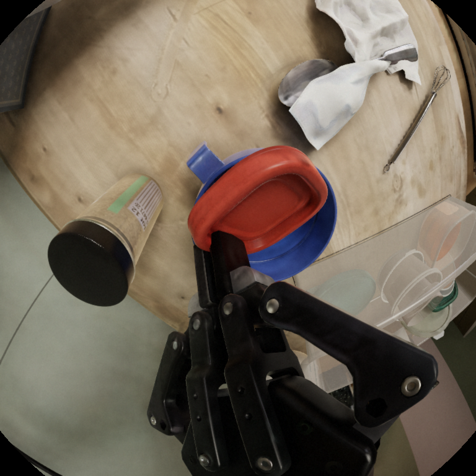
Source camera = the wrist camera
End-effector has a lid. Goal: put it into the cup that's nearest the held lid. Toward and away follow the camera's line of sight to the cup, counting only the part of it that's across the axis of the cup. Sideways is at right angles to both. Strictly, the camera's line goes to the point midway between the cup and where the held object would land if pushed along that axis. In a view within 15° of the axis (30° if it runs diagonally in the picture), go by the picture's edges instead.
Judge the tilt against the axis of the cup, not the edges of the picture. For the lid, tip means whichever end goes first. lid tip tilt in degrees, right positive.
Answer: -3

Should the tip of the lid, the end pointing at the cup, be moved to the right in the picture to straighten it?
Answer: Yes

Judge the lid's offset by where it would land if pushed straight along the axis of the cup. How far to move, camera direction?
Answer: 31 mm away from the camera.

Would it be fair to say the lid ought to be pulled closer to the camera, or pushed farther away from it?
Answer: pushed

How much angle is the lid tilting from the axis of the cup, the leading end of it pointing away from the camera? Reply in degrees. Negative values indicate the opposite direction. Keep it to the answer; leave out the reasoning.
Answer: -33

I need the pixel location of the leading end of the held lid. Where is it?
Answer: (259, 207)

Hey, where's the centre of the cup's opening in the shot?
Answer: (268, 229)

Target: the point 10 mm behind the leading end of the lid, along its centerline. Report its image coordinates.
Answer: (267, 222)

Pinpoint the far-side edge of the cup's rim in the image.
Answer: (289, 276)

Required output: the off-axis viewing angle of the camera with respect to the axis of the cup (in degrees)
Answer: 33°

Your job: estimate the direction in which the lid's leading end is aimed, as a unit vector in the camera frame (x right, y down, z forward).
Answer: [-0.37, -0.83, 0.42]

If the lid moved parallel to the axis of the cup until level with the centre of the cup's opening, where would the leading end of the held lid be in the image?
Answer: (251, 191)

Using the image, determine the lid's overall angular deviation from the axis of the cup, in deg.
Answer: 33°
